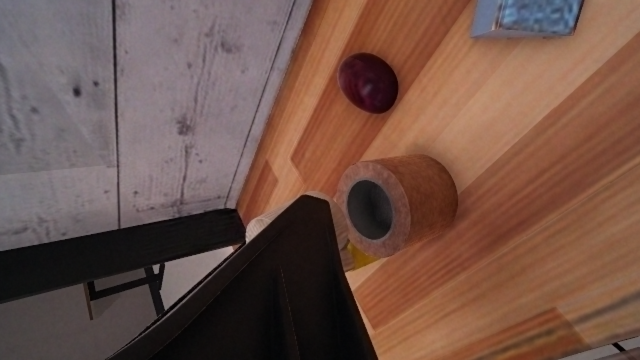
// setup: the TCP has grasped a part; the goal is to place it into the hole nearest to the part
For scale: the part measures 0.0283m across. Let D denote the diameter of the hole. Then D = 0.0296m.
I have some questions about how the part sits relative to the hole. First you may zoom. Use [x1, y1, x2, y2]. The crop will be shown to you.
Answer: [250, 100, 430, 280]
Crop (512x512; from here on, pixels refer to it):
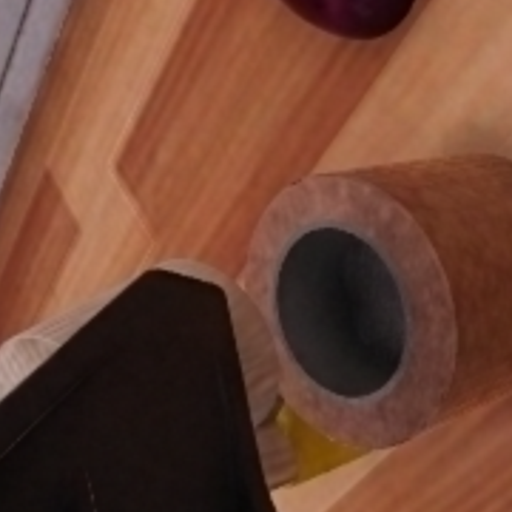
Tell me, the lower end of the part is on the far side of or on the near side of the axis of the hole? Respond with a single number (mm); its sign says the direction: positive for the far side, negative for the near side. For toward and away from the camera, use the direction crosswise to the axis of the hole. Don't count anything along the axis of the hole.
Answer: -0.7
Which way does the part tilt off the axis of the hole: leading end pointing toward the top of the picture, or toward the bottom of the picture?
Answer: Up
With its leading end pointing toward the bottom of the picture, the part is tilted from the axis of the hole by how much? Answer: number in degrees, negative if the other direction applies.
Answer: -12
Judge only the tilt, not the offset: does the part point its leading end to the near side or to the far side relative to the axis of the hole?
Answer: Far side
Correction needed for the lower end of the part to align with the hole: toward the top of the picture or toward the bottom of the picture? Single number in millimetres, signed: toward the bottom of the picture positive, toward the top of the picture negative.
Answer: +0.7
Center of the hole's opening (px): [336, 312]
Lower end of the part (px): [203, 346]
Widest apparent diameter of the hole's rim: 174 px
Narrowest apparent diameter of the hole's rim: 122 px
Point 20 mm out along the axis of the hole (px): [250, 337]
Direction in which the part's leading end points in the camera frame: [0.62, -0.30, 0.72]
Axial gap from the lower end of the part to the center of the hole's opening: 29.8 mm
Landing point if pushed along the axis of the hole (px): [337, 308]
